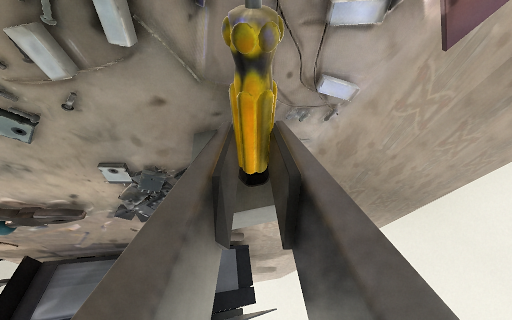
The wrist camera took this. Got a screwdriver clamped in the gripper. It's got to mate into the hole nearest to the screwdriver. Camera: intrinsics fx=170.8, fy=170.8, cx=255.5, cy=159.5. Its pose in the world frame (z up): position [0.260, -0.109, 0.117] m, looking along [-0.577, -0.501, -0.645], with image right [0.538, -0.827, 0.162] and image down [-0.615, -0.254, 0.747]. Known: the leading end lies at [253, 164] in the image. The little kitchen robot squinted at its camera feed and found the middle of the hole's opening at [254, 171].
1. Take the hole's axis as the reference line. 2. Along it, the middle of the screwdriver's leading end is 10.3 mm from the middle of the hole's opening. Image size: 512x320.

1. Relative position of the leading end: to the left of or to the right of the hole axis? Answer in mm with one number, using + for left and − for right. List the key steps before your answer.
Leading end at [253, 164], hole at [254, 171]
Gap along the axis ≈ 10.3 mm
Pushed straight in, it lands at [255, 173]
Its miss has a component of 0.3 px right
Scale that way ≈ 1.55 px/mm
Offset = 0.3 / 1.55 = 0.2 mm
So: -0.2

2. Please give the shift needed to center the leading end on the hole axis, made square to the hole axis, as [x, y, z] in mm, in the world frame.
[-0.1, 0.1, -1.7]

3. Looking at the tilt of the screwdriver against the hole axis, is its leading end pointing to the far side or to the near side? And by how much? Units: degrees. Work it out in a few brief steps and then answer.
Leading end at [253, 164]
50 mm back along its center line: [253, 81]
If it were straight, that would be at [238, 81]
The difference has a component of 1.7 px to the near side
At about 1.25 px/mm, that's 1.7 / 1.25 = 1.4 mm
Its tail end leans asin(1.4 / 50) = 2° that way, so its leading end points to the far side
So: Far side, 2°

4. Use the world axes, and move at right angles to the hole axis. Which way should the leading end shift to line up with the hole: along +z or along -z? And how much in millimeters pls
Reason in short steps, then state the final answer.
Move right ≈ -0.2 mm, along [0.63, -0.78, 0.01]
Move to the far side ≈ 1.7 mm, along [0.01, -0.01, -1.00]
z: -0.2 × 0.01 + 1.7 × -1.0 = -1.7 mm
So: -z, 1.7 mm

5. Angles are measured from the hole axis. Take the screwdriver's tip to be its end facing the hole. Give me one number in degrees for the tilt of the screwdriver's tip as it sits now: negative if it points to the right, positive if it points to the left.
+6°
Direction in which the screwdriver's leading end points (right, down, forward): [-0.01, 0.63, 0.77]
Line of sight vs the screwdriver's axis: 38°
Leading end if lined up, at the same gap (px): [252, 162]
